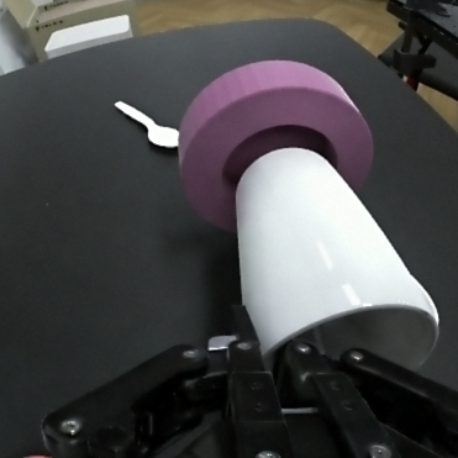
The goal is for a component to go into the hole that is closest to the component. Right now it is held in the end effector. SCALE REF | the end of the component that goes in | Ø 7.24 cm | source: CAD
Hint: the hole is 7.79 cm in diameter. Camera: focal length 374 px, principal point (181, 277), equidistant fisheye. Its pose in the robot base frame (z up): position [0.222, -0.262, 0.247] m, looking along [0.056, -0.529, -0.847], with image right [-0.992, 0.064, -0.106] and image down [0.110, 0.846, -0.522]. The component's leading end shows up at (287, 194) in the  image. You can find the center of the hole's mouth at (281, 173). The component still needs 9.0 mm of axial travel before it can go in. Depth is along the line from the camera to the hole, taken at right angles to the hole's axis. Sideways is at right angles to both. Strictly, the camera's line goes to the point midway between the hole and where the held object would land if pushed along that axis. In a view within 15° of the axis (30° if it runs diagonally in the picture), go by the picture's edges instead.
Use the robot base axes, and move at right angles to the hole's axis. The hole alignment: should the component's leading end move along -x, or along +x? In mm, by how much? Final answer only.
+x, 2.9 mm

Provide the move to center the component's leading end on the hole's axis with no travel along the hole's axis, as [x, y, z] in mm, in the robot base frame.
[2.9, 0.0, 9.9]

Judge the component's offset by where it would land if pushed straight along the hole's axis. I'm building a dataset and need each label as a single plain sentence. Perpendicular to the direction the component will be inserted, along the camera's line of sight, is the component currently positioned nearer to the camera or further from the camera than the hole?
It is positioned further from the camera.

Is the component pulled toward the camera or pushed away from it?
pushed

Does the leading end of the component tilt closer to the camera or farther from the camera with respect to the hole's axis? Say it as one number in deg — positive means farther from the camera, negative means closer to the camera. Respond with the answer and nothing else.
12

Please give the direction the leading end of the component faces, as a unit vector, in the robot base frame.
[-0.03, -0.98, -0.21]
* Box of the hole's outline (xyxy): [221, 124, 337, 213]
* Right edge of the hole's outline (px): (337, 155)
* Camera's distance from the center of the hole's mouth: 24.6 cm
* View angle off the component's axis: 36°
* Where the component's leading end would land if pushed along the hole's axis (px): (284, 184)
